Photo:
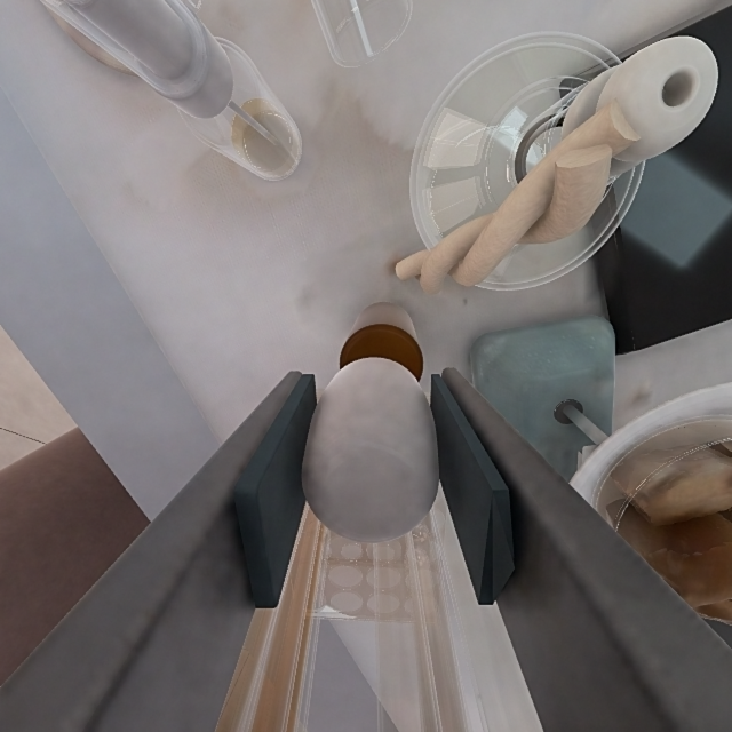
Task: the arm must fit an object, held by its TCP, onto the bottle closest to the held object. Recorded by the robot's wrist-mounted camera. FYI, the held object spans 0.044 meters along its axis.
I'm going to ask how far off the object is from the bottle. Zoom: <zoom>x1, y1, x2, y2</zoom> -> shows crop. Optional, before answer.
<zoom>190, 340, 500, 650</zoom>
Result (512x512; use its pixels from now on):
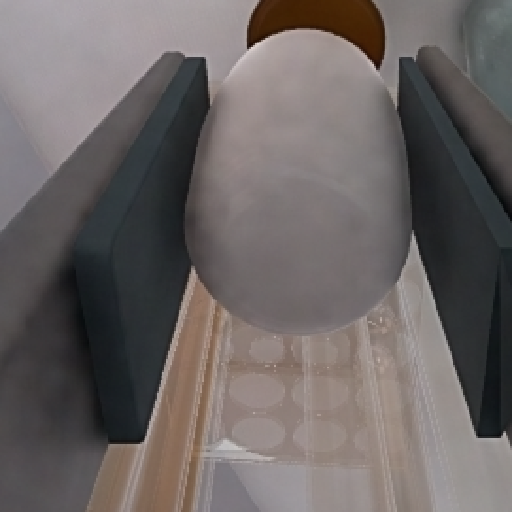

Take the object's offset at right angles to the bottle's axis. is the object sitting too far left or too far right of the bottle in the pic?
too far left

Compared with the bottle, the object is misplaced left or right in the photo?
Left

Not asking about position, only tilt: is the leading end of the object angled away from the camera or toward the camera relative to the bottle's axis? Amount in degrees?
8° away

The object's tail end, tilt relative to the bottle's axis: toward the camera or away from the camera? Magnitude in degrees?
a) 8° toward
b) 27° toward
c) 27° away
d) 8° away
a

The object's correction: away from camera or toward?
Toward the camera.

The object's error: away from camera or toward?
Away from the camera.

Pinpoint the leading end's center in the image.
(304, 109)

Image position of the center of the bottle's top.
(316, 46)

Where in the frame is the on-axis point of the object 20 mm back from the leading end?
(301, 154)

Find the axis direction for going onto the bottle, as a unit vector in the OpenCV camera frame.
[0.05, -0.34, 0.94]

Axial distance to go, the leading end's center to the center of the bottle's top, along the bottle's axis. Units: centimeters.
2.52 cm

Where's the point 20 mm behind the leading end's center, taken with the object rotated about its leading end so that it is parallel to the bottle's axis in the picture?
(300, 172)

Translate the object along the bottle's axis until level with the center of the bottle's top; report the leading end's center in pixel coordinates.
(307, 58)

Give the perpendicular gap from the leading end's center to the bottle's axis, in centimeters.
0.35
